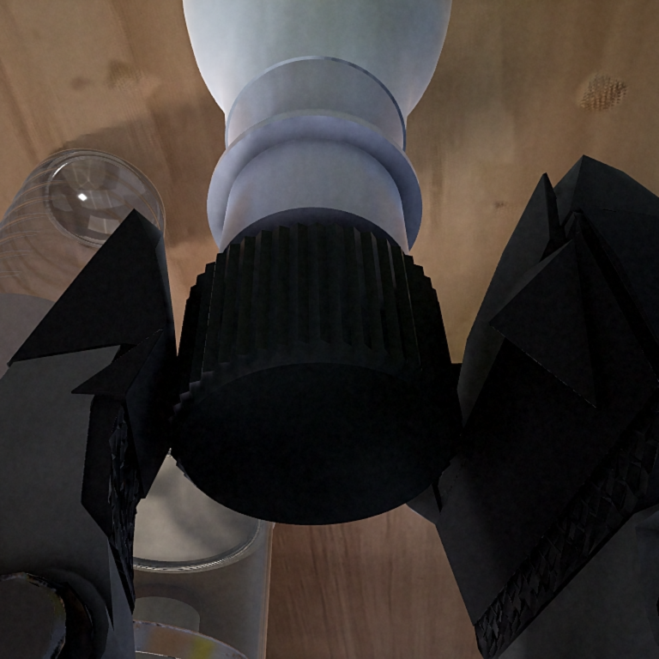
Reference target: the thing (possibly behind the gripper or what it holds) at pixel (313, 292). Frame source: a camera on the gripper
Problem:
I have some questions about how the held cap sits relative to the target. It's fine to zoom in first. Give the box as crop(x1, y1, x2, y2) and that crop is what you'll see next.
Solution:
crop(150, 100, 530, 480)
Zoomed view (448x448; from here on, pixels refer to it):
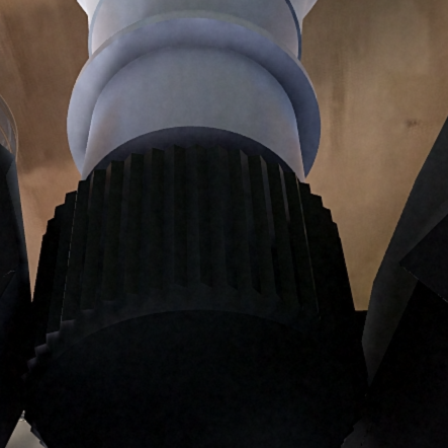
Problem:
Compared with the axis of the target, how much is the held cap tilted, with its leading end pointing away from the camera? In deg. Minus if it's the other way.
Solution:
-2.8
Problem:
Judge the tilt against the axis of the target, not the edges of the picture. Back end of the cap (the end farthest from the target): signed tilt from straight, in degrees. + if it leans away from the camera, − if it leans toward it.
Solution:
2.8°
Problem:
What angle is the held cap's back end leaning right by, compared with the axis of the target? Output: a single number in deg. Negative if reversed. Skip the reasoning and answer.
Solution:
1.4
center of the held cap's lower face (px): x=191, y=265
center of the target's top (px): x=193, y=226
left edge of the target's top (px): x=74, y=224
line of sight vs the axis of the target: 38.9 degrees
